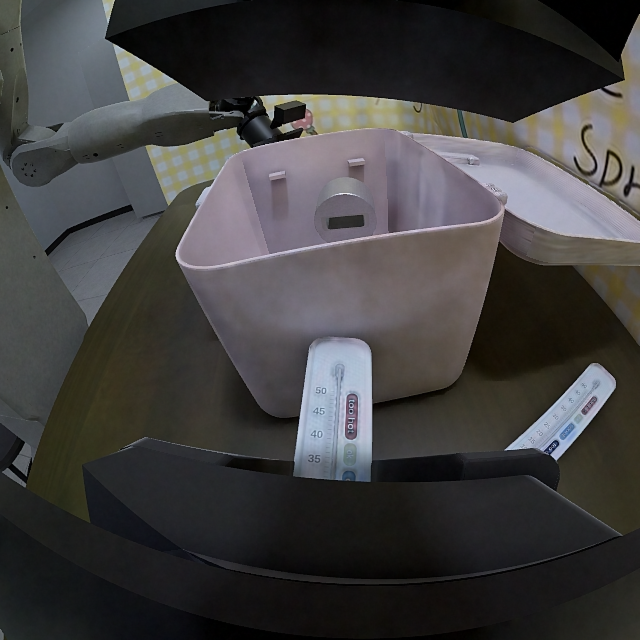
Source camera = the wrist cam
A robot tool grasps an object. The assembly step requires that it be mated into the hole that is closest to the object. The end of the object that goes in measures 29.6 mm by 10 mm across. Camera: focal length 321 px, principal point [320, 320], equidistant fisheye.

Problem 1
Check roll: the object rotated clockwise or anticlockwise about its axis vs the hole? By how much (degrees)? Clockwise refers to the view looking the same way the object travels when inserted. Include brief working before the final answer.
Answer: Across its leading end, its midline runs from [318, 341] to [362, 344]
Matched to the hole, that would run from [318, 343] to [362, 341]
So it's rolled about 10° clockwise
=> 10° clockwise

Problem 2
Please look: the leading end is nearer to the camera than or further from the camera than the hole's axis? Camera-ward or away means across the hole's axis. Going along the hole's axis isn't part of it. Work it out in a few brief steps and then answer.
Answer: Leading end at [340, 342], hole at [345, 222]
Gap along the axis ≈ 122.8 mm
Pushed straight in, it lands at [344, 225]
Its miss has a component of 3.0 px further from the camera
Scale that way ≈ 1.11 px/mm
Offset = 3.0 / 1.11 = 2.7 mm
=> further

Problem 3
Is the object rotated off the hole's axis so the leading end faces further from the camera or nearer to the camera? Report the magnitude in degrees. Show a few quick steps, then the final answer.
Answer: If it were straight, the object would be seen about 49° from end-on
It's seen about 50° from end-on
Its rear end leans 50 - 49 = 1° further from the camera, so its leading end points nearer to the camera
=> 1° nearer

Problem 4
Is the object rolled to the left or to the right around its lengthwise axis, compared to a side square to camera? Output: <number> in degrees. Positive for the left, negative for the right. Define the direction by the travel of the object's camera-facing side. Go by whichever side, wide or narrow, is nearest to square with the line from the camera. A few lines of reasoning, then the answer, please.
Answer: Across its leading end, its midline runs from [318, 341] to [362, 344]
Square to the camera, that would run from [318, 341] to [362, 343]
So it's rolled about 1° to the right
=> -1
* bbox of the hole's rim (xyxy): [325, 214, 365, 229]
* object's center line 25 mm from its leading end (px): [338, 385]
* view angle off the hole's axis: 27°
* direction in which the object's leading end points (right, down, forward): [0.08, -0.72, 0.69]
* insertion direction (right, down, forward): [0.07, -0.70, 0.71]
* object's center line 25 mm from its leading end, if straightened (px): [338, 384]
